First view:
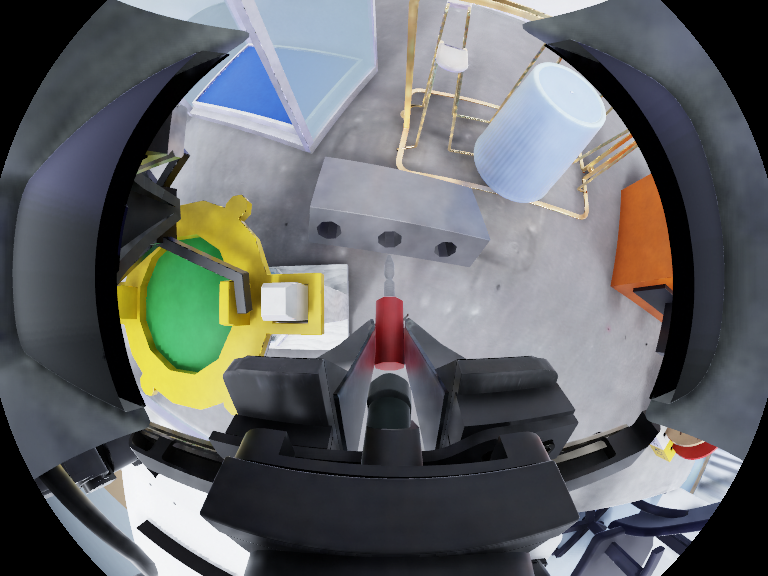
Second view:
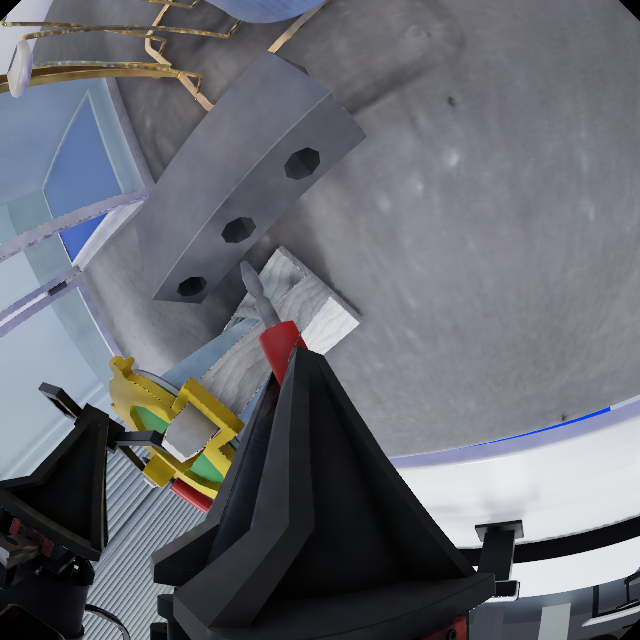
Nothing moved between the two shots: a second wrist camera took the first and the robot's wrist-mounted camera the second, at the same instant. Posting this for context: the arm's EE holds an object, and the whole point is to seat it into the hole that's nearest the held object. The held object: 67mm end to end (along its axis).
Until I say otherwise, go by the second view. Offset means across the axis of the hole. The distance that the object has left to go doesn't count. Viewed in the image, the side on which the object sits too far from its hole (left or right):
Left

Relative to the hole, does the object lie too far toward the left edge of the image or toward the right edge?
It lies too far toward the left edge.

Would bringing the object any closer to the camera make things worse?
Yes

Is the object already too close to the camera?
Yes
